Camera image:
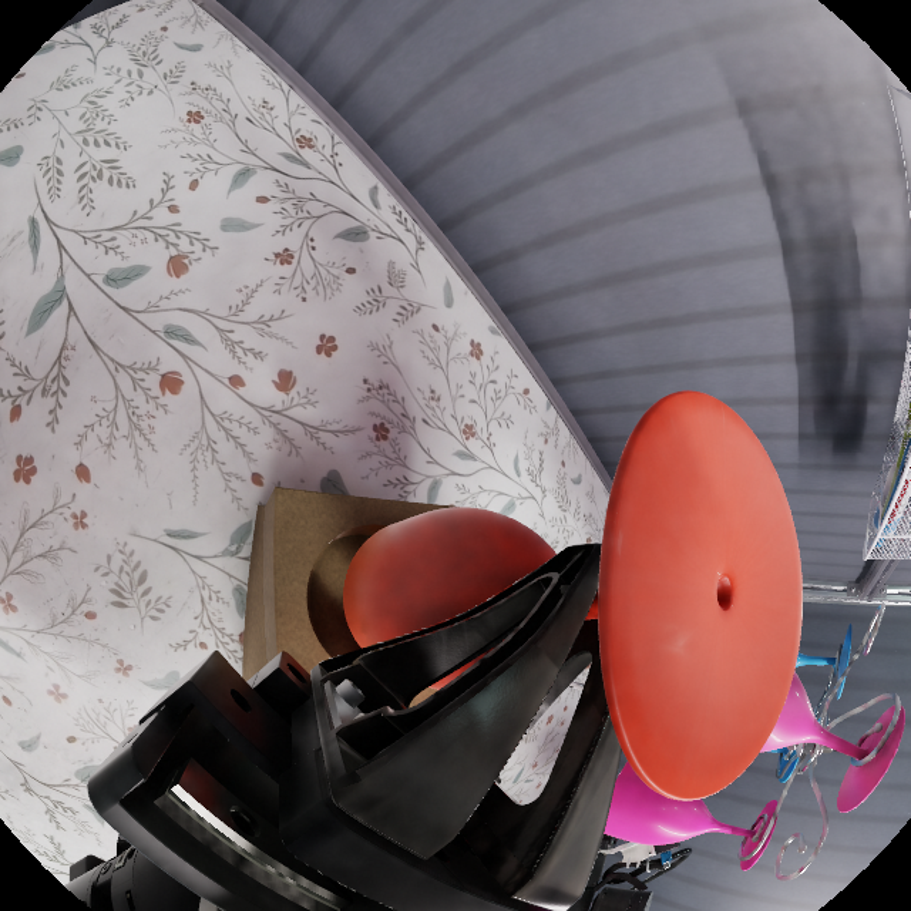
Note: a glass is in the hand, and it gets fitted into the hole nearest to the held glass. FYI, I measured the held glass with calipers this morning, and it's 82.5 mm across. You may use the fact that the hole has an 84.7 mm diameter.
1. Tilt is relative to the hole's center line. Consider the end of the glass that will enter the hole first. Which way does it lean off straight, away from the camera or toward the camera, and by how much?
Away from the camera, 13°

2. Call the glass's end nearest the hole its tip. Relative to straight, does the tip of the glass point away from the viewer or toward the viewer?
away

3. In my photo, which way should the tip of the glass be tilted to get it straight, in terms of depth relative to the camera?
Toward the camera

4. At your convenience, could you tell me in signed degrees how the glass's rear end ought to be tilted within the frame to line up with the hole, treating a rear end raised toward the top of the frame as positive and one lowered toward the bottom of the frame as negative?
+6°

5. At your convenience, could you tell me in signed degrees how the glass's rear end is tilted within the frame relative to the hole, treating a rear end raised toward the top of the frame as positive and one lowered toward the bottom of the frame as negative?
-6°

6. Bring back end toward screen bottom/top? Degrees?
Toward screen top, 6°

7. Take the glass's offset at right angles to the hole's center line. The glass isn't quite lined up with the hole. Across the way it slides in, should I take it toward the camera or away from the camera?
toward

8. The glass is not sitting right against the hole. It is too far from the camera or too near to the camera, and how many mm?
Too far from the camera, by 15.4 mm.

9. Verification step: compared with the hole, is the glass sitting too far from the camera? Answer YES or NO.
YES
